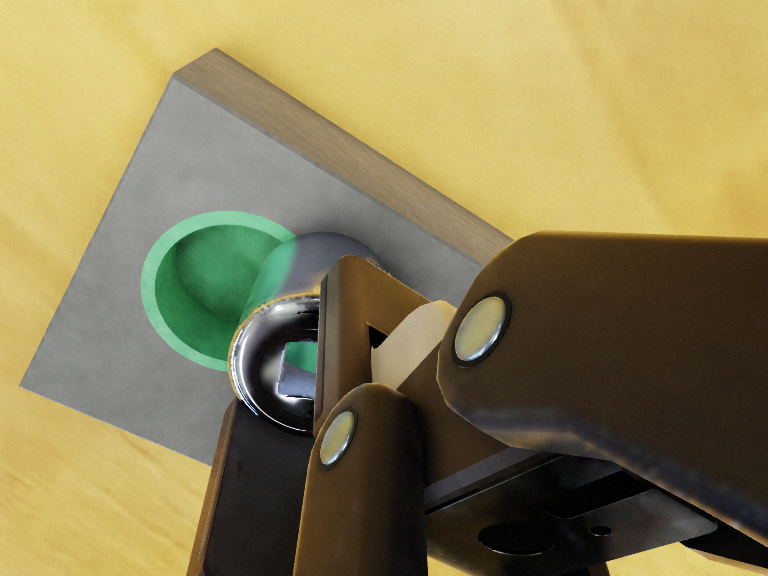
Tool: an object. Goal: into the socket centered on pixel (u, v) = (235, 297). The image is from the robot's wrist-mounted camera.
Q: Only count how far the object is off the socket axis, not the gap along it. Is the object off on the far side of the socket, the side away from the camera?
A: No

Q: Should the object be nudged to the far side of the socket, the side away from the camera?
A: Yes

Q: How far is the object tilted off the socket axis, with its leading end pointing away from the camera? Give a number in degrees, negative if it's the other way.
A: +0.9

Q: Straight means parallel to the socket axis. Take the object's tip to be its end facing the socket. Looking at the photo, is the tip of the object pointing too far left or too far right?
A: It's pointing too far right.

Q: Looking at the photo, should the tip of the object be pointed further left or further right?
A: It should be pointed further left.
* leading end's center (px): (325, 294)
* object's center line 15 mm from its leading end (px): (319, 333)
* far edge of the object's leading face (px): (312, 351)
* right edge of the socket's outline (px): (312, 311)
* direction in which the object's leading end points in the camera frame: [-0.02, -0.44, 0.90]
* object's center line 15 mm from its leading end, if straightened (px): (323, 334)
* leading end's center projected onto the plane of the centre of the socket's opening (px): (325, 292)
